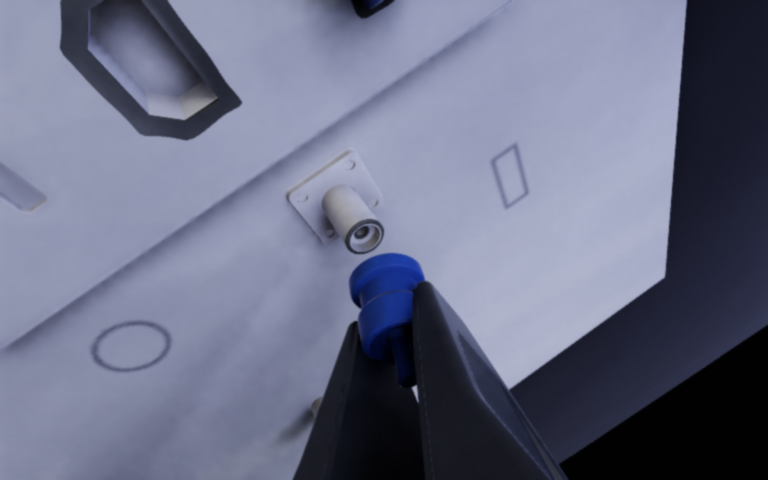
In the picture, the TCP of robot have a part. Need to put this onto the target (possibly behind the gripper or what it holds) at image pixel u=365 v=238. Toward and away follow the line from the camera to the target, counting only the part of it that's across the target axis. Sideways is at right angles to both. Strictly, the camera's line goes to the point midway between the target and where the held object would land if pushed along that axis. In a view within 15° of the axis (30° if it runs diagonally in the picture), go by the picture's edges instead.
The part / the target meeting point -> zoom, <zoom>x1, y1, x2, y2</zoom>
<zoom>280, 180, 520, 420</zoom>
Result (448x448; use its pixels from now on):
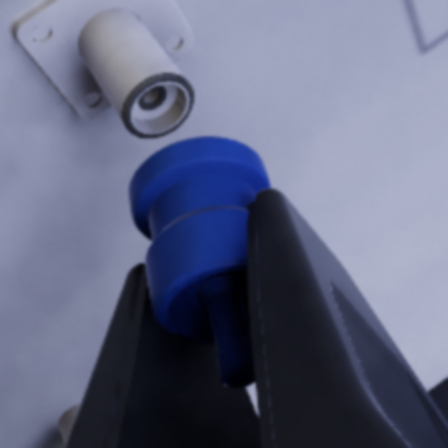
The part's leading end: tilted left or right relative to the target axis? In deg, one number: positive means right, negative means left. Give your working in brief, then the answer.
Leading end at [197, 182]
20 mm back along its center line: [238, 360]
If it were straight, that would be at [298, 330]
The difference has a component of 66.7 px left
At about 11.99 px/mm, that's 66.7 / 11.99 = 5.6 mm
Its tail end leans asin(5.6 / 20) = 16° that way, so its leading end points right
So: 16
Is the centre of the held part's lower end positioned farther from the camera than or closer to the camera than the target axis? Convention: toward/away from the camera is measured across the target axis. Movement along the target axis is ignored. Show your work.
Leading end at [197, 182], target at [160, 108]
Gap along the axis ≈ 10.1 mm
Pushed straight on, it lands at [157, 125]
Its miss has a component of 11.9 px farther from the camera
Scale that way ≈ 6.73 px/mm
Offset = 11.9 / 6.73 = 1.8 mm
So: farther
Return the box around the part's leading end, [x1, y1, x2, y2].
[127, 133, 264, 227]
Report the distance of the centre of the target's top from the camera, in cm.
9.2 cm
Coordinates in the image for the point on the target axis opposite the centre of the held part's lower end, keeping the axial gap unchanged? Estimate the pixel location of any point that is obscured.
[200, 165]
